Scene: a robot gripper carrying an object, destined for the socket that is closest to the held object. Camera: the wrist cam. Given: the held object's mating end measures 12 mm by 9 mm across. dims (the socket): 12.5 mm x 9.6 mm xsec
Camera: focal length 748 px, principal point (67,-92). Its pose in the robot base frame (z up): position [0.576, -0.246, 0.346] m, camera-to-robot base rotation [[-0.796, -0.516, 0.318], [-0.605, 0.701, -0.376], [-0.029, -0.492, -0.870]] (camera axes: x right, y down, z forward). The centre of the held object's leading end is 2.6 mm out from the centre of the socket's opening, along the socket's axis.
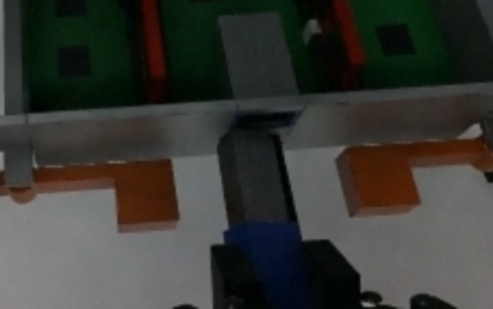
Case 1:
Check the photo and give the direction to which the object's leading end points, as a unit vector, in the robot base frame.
[0.63, -0.77, -0.10]
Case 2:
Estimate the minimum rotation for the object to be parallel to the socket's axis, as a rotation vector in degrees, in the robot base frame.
[0, 0, 1]
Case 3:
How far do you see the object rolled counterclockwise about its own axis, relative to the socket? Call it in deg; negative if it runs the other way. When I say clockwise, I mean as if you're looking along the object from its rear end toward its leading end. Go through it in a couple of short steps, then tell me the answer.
Across its leading end, its midline runs from (224,132) to (260,135)
Matched to the socket, that would run from (221,134) to (263,132)
So it's rolled about 21° clockwise
Final answer: -21
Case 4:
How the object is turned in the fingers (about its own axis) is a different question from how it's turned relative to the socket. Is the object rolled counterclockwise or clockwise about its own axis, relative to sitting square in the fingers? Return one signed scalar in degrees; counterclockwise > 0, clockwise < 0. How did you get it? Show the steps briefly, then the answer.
Across its leading end, its midline runs from (224,132) to (260,135)
Square in the fingers, that would run from (221,134) to (263,132)
So it's rolled about 21° clockwise
Final answer: -21
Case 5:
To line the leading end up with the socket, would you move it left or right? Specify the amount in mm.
6.3 mm right
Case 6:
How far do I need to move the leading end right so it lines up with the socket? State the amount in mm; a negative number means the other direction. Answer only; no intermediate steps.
+6.3
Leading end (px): (242,133)
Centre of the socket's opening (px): (265,121)
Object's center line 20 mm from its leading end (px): (256,214)
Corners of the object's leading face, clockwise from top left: (216,137), (231,127), (269,130), (253,140)
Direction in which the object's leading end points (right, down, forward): [-0.04, -0.82, 0.58]
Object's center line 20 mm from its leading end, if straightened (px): (257,214)
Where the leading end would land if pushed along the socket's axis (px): (240,124)
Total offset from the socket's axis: 6.3 mm
